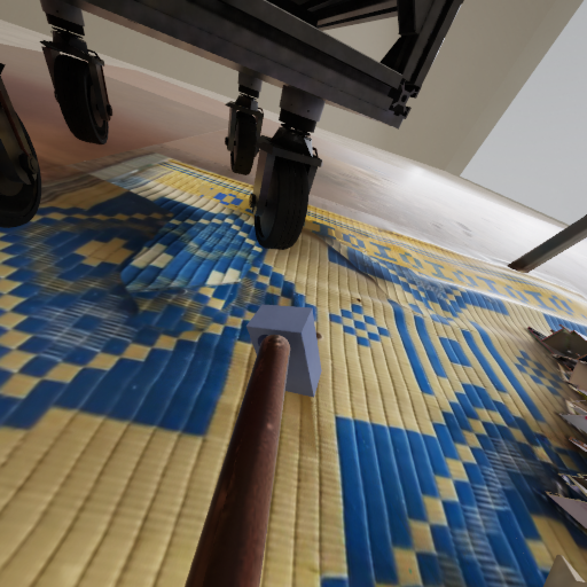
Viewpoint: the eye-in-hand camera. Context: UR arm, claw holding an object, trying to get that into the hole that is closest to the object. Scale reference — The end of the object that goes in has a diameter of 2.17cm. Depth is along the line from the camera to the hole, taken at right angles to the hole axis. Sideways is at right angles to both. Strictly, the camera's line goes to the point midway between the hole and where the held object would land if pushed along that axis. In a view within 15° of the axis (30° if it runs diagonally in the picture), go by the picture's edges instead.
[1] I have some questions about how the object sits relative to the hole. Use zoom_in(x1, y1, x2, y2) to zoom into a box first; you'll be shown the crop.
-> zoom_in(170, 310, 350, 490)
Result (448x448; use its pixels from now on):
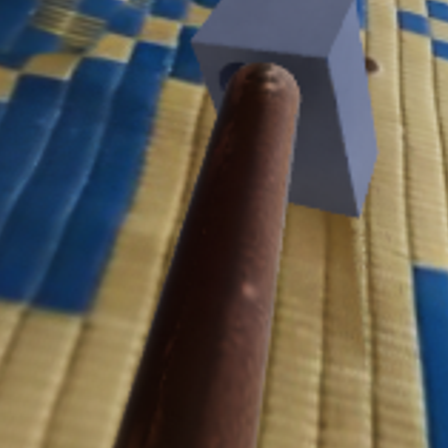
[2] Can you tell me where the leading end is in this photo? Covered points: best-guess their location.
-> (264,89)
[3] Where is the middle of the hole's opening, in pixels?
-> (252,89)
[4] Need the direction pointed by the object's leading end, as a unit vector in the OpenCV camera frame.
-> [0.08, -0.45, 0.89]
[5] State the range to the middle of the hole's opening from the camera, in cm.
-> 19.4 cm
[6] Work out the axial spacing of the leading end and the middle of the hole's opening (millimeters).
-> 13
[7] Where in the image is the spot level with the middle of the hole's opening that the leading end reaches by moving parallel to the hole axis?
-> (280,58)
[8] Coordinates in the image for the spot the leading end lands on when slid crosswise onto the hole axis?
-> (235,120)
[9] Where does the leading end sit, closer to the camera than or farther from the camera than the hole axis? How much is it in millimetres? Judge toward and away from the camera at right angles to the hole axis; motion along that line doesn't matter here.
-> 21 mm closer
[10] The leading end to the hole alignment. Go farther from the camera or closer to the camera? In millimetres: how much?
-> 21 mm farther
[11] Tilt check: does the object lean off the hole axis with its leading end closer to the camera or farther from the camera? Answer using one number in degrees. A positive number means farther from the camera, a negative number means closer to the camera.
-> 13
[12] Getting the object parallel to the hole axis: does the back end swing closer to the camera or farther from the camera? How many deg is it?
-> 13° farther
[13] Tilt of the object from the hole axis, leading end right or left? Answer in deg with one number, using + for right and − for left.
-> -11
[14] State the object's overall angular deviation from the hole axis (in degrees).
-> 17
